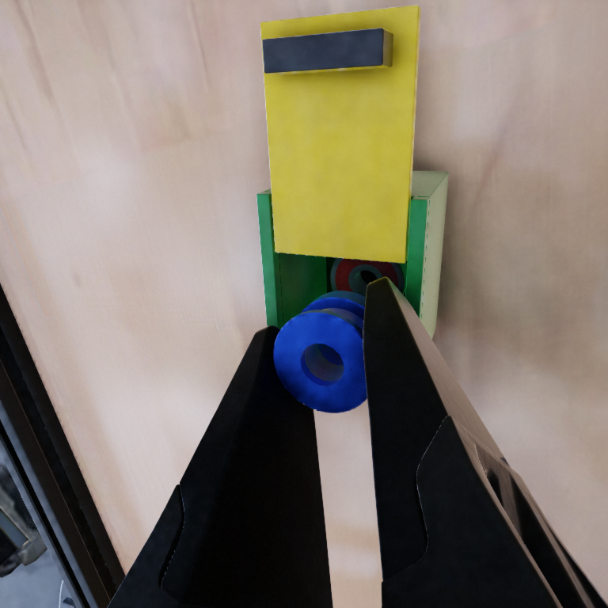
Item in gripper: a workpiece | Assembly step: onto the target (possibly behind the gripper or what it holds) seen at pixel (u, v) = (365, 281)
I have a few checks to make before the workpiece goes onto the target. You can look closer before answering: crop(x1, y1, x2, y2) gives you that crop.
crop(220, 180, 460, 420)
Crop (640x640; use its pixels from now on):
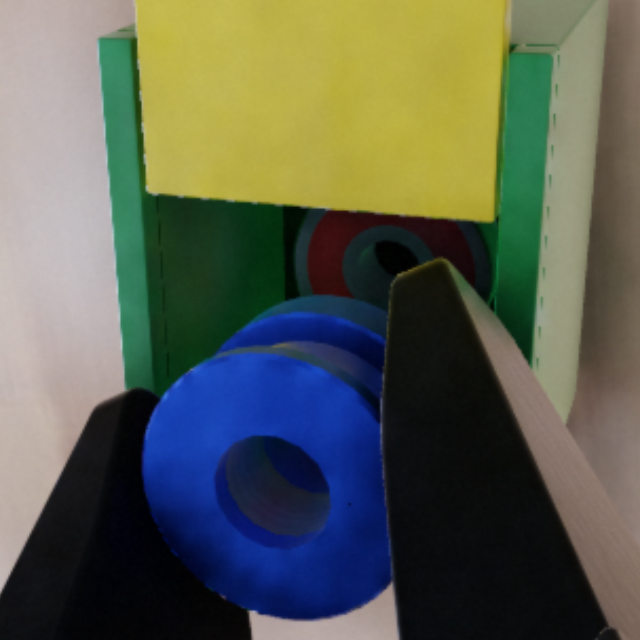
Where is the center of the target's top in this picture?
(388, 271)
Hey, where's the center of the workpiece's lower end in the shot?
(336, 417)
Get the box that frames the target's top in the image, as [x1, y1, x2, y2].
[291, 174, 491, 363]
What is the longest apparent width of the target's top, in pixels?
207
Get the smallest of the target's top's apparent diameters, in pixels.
185
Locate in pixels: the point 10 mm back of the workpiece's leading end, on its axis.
(291, 469)
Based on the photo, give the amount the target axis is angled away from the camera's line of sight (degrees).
26
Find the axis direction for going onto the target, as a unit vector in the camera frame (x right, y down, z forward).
[0.37, -0.39, 0.84]
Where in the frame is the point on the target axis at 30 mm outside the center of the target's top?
(280, 415)
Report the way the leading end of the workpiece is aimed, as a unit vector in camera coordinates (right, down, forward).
[0.39, -0.31, 0.87]
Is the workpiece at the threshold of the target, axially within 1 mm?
no
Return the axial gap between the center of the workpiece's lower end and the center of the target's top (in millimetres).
22.8
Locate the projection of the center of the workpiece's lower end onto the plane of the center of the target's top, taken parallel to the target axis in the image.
(408, 308)
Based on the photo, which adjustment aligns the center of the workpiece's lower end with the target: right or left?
left
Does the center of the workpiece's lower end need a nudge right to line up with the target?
no
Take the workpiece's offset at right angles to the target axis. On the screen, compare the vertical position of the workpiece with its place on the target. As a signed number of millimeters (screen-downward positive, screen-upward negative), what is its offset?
+3.4 mm
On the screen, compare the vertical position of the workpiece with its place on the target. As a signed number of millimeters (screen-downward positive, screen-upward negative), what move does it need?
-3.4 mm
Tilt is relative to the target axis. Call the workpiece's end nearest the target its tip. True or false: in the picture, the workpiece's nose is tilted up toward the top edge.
False
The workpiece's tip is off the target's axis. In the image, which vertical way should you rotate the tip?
Up
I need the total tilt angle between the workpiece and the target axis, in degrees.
5
